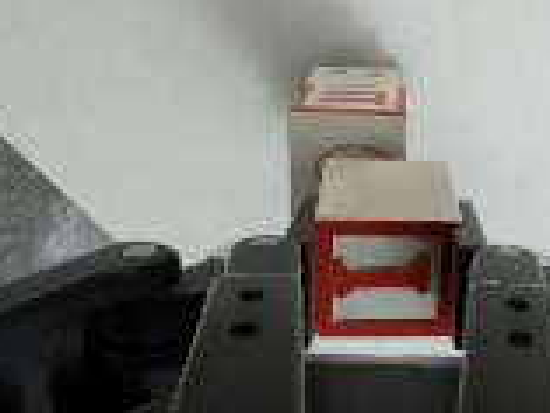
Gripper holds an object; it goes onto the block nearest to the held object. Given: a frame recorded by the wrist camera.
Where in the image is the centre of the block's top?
(347, 167)

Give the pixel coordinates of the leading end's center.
(385, 212)

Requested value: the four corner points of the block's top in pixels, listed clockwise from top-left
(286, 107), (408, 112), (404, 223), (289, 219)

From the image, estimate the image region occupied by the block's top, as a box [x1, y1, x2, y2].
[286, 107, 408, 223]

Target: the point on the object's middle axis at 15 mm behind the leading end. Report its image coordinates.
(386, 243)

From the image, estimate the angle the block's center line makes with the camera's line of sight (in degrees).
21

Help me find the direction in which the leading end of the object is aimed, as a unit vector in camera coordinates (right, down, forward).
[-0.08, -0.42, 0.90]

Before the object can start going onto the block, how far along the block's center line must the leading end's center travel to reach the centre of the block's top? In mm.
Unclear from this far: about 1 to 18 mm. A closer look would settle it.

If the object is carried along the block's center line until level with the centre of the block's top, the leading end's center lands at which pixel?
(386, 204)

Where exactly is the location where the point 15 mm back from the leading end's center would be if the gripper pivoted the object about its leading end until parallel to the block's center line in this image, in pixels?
(382, 238)

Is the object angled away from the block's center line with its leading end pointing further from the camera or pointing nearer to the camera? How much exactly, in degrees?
5° nearer

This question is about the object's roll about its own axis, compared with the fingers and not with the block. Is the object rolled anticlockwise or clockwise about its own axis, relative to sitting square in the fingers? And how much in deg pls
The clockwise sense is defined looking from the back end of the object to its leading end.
0°

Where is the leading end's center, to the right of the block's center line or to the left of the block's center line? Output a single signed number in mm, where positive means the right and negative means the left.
12

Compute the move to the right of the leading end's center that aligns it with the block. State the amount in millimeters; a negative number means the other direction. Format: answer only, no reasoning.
-12

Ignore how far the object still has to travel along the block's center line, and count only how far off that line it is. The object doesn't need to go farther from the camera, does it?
No, it doesn't.

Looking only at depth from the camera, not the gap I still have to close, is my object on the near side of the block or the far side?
It's on the far side.

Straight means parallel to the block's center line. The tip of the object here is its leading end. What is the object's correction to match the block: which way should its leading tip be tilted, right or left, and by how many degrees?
Right, 4 degrees
